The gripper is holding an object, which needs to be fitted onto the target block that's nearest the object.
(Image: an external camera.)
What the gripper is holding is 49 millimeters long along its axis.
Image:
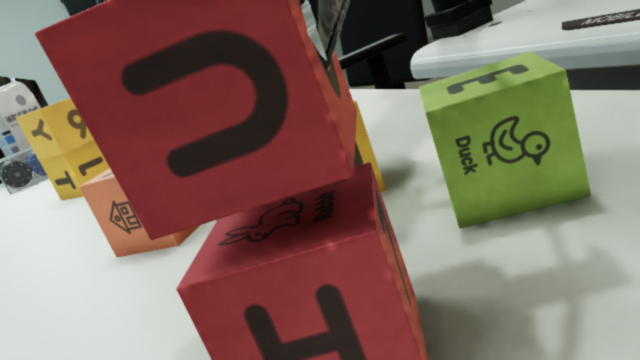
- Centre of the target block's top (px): [285, 216]
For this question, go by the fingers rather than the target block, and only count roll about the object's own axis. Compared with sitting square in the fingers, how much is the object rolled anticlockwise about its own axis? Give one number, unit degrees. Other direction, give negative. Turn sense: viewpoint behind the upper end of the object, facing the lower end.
-2
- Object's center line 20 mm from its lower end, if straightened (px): [238, 96]
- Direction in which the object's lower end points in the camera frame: [0.35, 0.87, 0.34]
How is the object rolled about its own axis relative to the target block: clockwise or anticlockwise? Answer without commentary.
Clockwise
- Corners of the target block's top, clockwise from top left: [223, 207], [370, 160], [378, 229], [173, 289]
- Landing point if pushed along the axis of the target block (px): [286, 216]
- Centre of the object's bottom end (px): [267, 168]
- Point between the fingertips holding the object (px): [220, 88]
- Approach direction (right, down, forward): [0.33, 0.89, 0.30]
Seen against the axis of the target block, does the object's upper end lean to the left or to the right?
Left
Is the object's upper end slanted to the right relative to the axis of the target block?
No
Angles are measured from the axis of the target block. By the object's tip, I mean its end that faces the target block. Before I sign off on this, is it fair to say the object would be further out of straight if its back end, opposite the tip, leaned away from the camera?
No
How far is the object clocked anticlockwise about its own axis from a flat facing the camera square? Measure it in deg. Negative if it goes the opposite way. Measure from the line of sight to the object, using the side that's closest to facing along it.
-18
